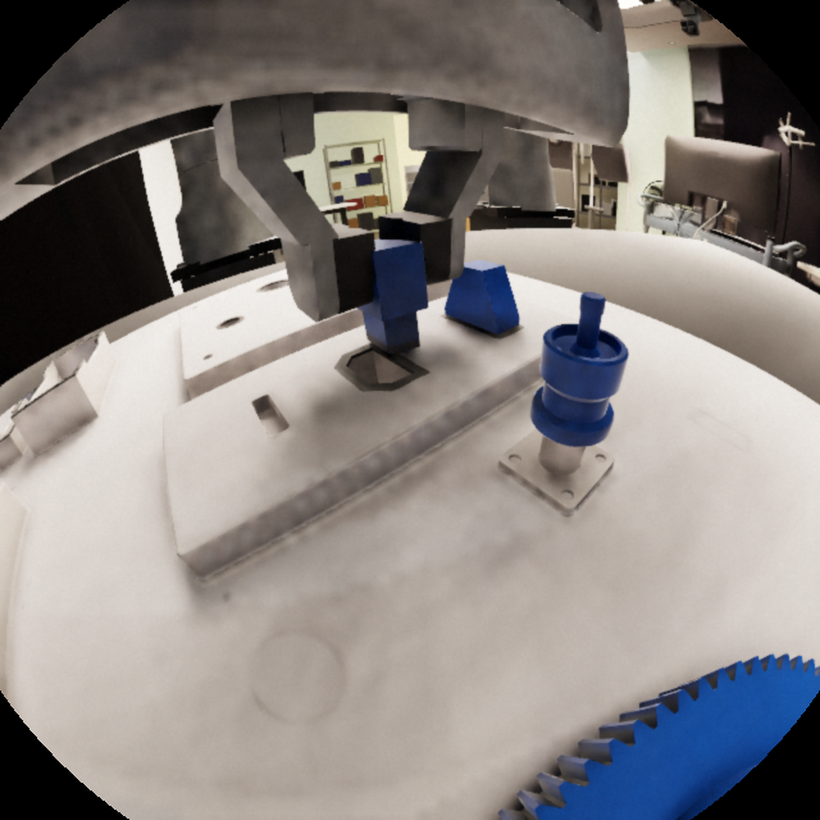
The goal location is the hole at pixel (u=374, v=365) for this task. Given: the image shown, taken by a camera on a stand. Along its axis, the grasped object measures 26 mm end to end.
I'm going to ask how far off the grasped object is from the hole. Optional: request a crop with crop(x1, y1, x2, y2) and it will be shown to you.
crop(260, 200, 490, 430)
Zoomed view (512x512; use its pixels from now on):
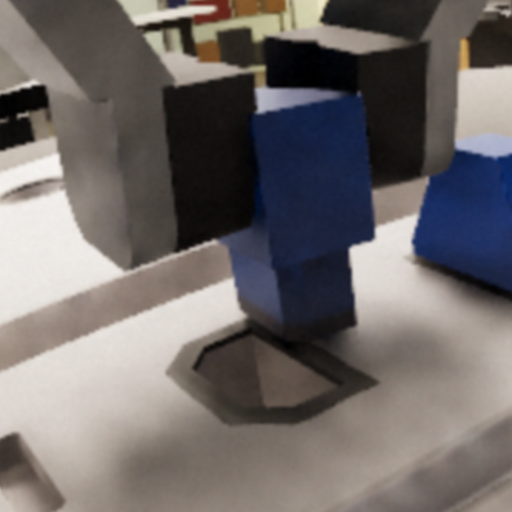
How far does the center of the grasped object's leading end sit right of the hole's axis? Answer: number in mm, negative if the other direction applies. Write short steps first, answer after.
Lower end at (291, 314), hole at (255, 368)
Gap along the axis ≈ 0.9 mm
Pushed straight in, it lands at (292, 320)
Its miss has a component of 43.9 px right
Scale that way ≈ 8.85 px/mm
Offset = 43.9 / 8.85 = 5.0 mm
=> 5.0
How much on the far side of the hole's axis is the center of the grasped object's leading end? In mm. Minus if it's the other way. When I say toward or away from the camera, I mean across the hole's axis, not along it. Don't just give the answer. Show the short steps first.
Lower end at (291, 314), hole at (255, 368)
Gap along the axis ≈ 0.9 mm
Pushed straight in, it lands at (292, 320)
Its miss has a component of 41.6 px away from the camera
Scale that way ≈ 4.02 px/mm
Offset = 41.6 / 4.02 = 10.3 mm
=> 10.3
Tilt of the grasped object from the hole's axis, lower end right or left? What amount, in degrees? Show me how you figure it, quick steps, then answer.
Lower end at (291, 314)
20 mm back along its center line: (268, 150)
If it were straight, that would be at (269, 151)
The difference has a component of 1.5 px left
At about 9.28 px/mm, that's 1.5 / 9.28 = 0.2 mm
Its top leans asin(0.2 / 20) = 1° that way, so its lower end points right
=> right, 1 deg
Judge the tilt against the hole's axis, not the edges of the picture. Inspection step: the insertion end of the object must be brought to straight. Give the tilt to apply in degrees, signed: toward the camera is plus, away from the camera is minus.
-2°
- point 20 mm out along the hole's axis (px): (225, 191)
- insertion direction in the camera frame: [0.09, 0.79, 0.60]
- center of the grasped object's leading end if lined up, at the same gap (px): (254, 361)
